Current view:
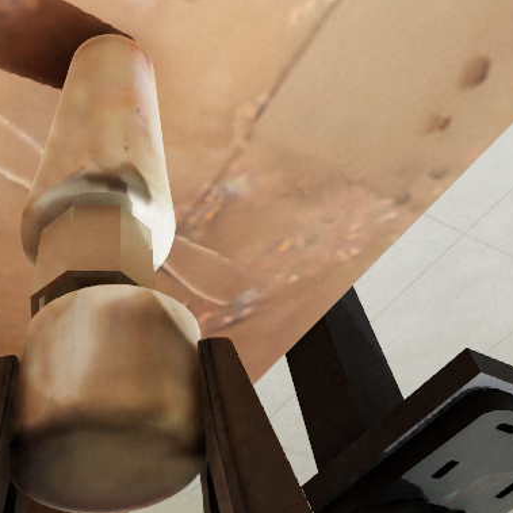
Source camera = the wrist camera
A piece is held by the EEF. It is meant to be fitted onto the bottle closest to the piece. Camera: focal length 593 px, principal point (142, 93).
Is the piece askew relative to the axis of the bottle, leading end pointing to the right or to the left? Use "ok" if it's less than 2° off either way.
ok
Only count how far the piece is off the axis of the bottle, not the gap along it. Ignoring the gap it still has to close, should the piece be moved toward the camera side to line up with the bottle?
No
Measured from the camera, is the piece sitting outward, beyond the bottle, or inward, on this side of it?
Inward
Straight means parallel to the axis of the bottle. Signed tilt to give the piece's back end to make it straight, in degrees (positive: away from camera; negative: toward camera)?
-4°
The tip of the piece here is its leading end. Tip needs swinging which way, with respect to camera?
Away from the camera.
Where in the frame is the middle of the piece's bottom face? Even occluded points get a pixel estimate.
(113, 335)
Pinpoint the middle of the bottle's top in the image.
(92, 314)
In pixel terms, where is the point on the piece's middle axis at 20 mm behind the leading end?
(108, 471)
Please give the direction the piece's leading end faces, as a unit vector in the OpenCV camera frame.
[-0.01, -0.55, 0.83]
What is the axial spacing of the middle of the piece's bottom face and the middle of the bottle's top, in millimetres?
6.3 mm
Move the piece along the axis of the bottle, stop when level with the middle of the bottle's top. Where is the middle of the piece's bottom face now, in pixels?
(113, 304)
